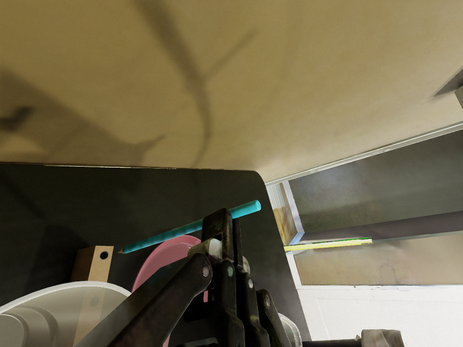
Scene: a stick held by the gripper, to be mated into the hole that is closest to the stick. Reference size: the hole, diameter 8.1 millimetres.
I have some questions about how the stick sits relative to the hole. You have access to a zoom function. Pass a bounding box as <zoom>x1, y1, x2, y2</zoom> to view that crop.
<zoom>60, 190, 160, 290</zoom>
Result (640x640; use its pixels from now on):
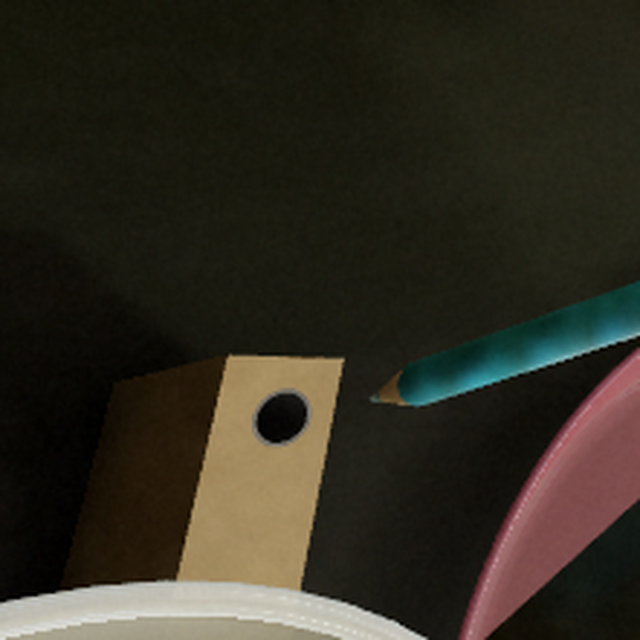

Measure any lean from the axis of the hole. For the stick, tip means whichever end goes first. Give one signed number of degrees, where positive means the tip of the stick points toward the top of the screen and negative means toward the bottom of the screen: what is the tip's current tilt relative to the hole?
-4

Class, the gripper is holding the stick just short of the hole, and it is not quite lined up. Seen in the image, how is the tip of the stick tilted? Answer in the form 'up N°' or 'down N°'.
down 4°

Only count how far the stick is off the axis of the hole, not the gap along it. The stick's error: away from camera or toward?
Away from the camera.

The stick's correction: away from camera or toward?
Toward the camera.

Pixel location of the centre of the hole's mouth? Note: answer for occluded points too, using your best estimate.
(282, 417)

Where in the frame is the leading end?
(372, 398)

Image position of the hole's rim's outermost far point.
(307, 413)

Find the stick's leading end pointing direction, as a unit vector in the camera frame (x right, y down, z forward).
[-0.81, 0.37, 0.46]

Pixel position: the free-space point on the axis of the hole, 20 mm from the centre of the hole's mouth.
(339, 407)

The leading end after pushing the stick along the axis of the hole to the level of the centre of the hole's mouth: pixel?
(314, 409)

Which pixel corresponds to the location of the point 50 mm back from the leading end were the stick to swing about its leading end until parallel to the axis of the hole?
(544, 366)
